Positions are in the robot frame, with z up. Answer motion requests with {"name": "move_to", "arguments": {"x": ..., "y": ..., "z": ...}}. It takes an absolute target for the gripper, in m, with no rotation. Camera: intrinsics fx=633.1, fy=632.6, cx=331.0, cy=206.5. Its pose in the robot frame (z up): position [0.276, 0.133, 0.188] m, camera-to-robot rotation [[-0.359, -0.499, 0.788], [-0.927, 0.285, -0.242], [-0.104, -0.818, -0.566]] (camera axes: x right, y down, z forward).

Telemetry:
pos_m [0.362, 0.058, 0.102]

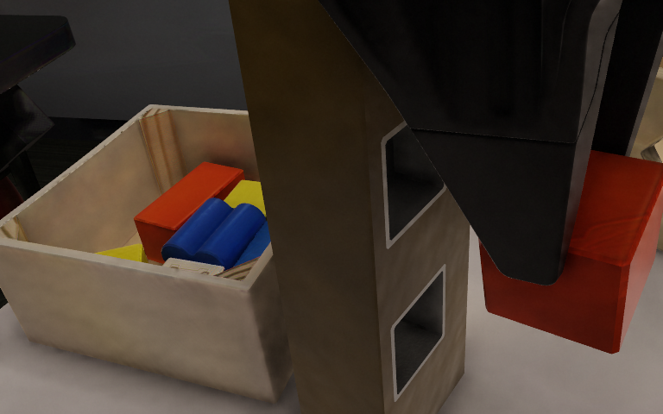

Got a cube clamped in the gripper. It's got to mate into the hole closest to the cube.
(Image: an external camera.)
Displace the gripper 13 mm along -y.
{"name": "move_to", "arguments": {"x": 0.362, "y": 0.045, "z": 0.102}}
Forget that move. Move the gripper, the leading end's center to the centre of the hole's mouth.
{"name": "move_to", "arguments": {"x": 0.398, "y": 0.061, "z": 0.099}}
